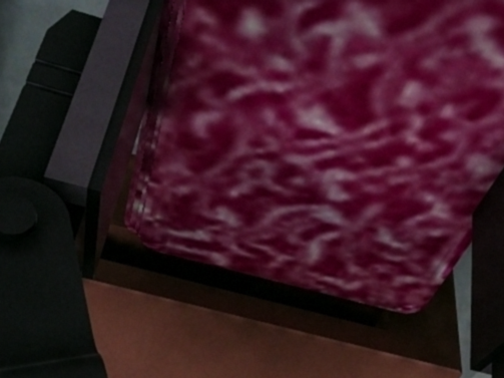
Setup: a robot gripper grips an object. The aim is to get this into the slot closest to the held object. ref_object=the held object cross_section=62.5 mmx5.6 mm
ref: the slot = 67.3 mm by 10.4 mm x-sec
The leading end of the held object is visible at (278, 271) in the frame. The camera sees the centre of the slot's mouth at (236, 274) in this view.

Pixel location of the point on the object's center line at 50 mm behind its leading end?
(361, 74)

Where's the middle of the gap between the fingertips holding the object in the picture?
(336, 106)

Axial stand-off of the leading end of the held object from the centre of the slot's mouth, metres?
0.005 m

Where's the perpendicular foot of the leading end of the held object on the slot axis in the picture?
(242, 256)

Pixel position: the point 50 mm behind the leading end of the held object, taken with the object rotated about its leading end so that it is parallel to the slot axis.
(357, 52)

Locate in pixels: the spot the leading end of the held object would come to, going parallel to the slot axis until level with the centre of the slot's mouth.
(272, 289)

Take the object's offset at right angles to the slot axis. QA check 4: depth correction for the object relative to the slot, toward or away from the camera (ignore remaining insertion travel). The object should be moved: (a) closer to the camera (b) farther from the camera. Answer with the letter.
b

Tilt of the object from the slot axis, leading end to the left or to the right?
left

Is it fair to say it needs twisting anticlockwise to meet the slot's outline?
No

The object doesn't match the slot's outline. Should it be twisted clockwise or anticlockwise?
clockwise

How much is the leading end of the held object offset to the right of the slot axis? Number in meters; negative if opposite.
0.008

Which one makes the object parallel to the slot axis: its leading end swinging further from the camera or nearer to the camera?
nearer

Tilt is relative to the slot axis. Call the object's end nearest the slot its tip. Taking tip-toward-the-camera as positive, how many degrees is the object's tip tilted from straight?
-6 degrees
